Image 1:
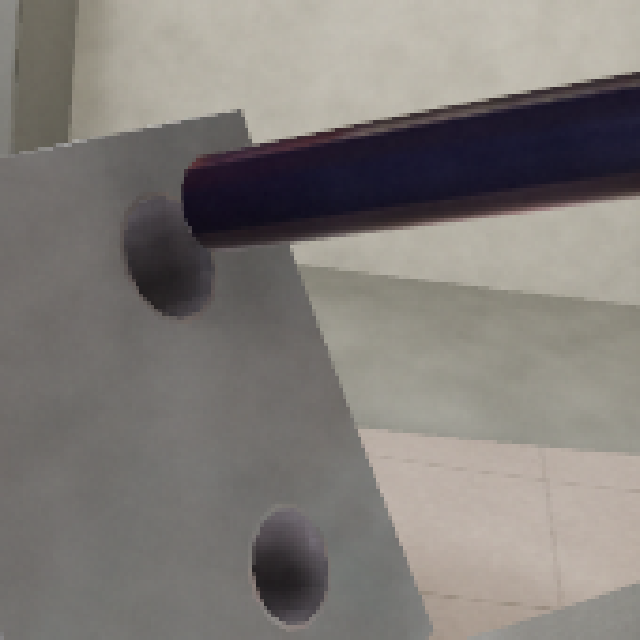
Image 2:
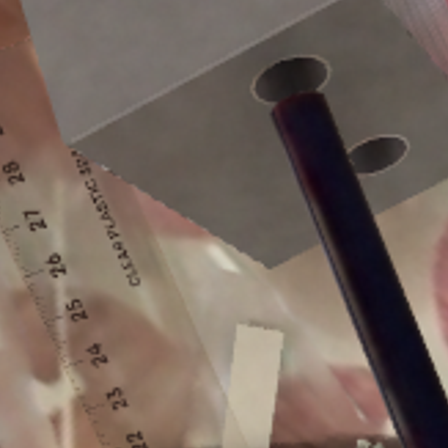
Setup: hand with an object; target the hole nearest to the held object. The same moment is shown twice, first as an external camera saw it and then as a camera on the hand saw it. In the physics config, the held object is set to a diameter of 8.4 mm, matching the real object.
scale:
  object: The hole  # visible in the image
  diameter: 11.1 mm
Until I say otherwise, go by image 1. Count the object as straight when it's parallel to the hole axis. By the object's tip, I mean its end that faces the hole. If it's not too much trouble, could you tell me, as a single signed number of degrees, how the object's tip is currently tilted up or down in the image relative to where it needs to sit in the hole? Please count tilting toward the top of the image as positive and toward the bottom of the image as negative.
+8.8°
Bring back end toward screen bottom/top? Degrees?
Toward screen top, 8.8°
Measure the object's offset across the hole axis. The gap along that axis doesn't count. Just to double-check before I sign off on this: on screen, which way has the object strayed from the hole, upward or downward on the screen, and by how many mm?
Upward, 3 mm
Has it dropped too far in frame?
No
